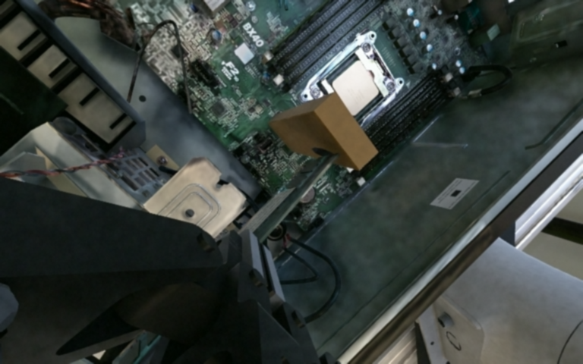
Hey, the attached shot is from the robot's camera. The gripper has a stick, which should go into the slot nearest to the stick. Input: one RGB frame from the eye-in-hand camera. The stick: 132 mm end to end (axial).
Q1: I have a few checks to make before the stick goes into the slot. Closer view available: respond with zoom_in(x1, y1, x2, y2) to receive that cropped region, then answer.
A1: zoom_in(210, 140, 380, 310)
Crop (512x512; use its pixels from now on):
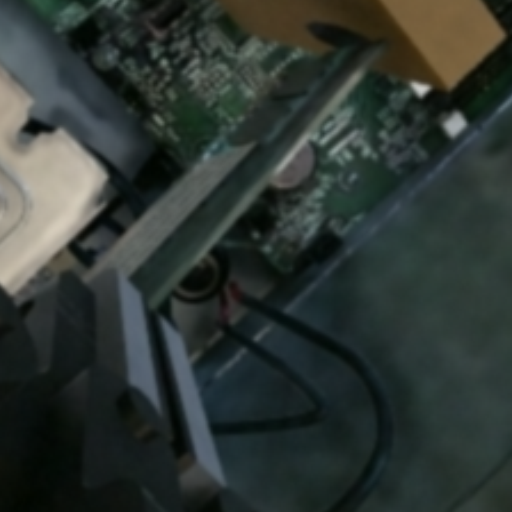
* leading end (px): [336, 52]
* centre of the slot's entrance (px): [337, 37]
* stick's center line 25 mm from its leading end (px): [252, 141]
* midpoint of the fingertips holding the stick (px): [90, 365]
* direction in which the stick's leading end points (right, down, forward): [0.63, -0.67, 0.39]
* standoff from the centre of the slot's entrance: 0.0066 m
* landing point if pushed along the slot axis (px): [361, 29]
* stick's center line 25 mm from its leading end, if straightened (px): [239, 142]
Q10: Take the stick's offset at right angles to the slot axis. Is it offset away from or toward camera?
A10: Toward
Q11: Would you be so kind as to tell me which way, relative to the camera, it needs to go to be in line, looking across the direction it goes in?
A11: Away from the camera
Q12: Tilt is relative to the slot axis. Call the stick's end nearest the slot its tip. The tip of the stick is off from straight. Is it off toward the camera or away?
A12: away
